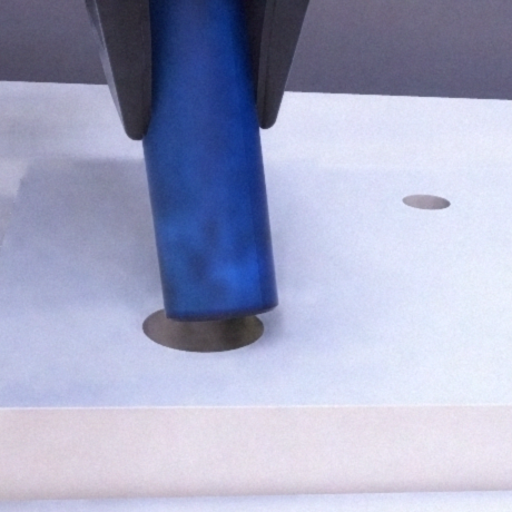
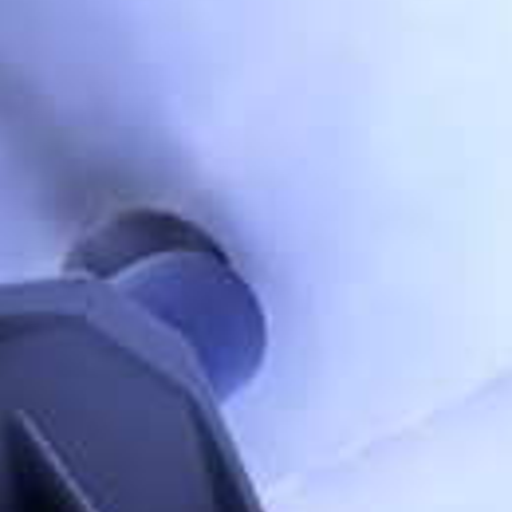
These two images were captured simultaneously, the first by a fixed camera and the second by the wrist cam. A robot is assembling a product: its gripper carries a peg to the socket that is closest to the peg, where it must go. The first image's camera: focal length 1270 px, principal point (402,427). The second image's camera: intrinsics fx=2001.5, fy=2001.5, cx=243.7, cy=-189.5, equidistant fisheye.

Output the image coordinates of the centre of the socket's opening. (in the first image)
(203,326)
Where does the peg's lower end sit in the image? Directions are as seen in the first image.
(222,313)
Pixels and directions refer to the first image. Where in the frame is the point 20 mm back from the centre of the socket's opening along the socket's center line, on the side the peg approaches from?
(204,192)
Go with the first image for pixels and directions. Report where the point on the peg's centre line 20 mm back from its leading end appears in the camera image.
(205,168)
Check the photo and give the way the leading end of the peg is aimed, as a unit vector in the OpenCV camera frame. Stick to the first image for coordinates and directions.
[0.09, 0.97, 0.22]
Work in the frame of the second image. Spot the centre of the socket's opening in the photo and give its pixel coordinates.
(146,292)
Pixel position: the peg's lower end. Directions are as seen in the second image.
(187,330)
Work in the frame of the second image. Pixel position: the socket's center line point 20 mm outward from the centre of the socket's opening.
(125,384)
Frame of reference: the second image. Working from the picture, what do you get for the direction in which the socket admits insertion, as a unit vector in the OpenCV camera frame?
[0.05, -0.18, 0.98]
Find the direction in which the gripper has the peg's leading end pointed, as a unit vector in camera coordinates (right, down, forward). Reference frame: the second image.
[0.30, 0.02, 0.96]
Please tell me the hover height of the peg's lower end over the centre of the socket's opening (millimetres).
3.8
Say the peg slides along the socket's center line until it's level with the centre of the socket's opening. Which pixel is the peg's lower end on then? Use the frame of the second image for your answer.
(190,313)
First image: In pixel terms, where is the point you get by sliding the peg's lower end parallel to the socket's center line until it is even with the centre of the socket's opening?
(222,337)
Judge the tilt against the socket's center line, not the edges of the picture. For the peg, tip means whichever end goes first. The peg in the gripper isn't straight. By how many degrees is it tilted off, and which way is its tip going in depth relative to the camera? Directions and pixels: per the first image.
17°, tip toward the camera
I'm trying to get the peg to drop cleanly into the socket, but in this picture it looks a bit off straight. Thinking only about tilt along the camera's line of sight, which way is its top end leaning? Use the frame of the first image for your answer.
Away from the camera
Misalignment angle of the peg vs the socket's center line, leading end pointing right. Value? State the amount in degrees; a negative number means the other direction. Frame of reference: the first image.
7
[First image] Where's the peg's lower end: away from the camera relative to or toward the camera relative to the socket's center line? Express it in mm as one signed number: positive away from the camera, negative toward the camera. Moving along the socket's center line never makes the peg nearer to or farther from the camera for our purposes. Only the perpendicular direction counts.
-3.9
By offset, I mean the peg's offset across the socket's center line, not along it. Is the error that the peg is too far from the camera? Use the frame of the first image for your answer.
No
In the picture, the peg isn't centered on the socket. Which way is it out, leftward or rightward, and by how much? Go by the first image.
Rightward, 2.7 mm
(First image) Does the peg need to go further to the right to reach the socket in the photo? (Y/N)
N
